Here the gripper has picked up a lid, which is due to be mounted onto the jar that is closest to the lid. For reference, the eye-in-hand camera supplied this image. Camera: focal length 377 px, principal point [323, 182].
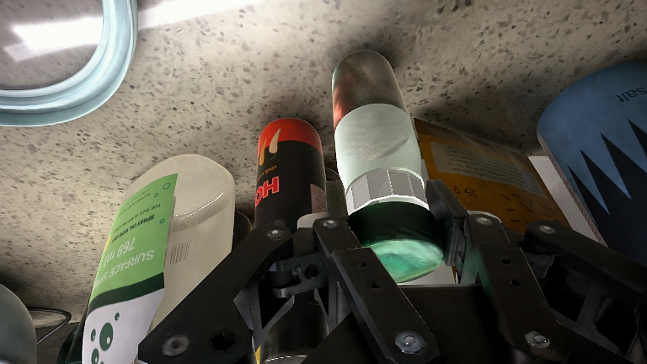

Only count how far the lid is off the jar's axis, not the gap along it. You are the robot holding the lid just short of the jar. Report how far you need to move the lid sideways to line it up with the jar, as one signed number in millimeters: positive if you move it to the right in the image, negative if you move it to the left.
+1.8 mm
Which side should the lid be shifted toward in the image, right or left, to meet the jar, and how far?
Right, 1.8 mm
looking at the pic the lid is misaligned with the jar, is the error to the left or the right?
to the left
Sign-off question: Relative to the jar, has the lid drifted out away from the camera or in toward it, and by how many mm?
In toward the camera, 2.7 mm
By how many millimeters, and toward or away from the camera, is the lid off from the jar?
2.7 mm toward the camera.
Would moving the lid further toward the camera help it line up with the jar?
No
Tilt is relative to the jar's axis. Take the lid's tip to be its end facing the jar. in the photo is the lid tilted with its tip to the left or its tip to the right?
right
